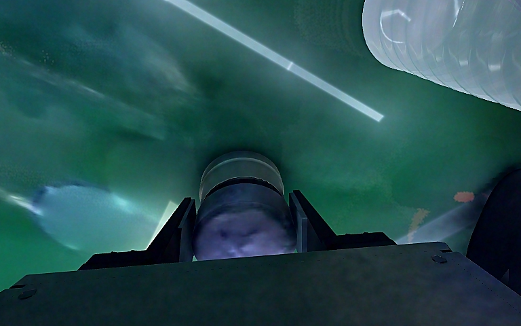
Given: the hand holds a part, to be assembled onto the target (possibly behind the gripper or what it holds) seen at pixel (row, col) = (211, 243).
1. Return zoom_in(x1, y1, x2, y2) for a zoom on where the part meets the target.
zoom_in(180, 140, 320, 280)
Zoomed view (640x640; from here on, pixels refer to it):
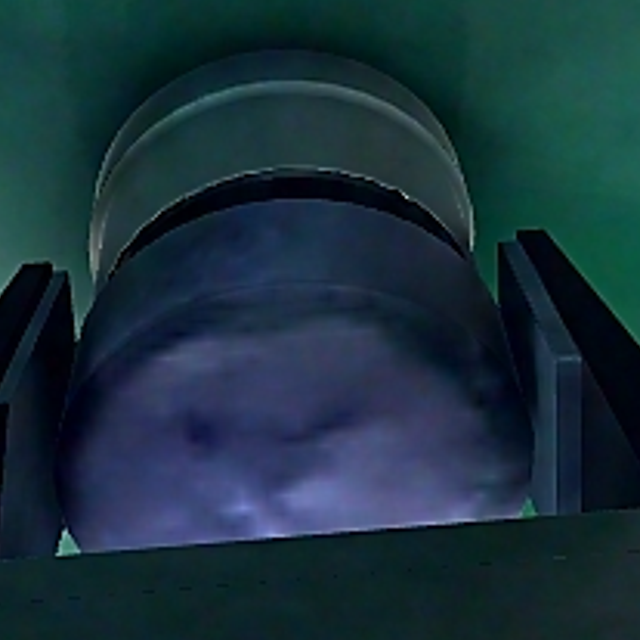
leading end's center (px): (294,380)
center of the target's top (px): (290,327)
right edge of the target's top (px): (485,309)
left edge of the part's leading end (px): (75,396)
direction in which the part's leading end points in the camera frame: [-0.08, -0.49, 0.87]
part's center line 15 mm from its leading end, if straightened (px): (301,459)
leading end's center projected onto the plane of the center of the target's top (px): (291,340)
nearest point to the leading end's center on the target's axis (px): (294,366)
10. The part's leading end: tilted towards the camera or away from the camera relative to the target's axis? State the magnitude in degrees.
1 degree away
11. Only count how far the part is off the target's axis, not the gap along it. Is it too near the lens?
No
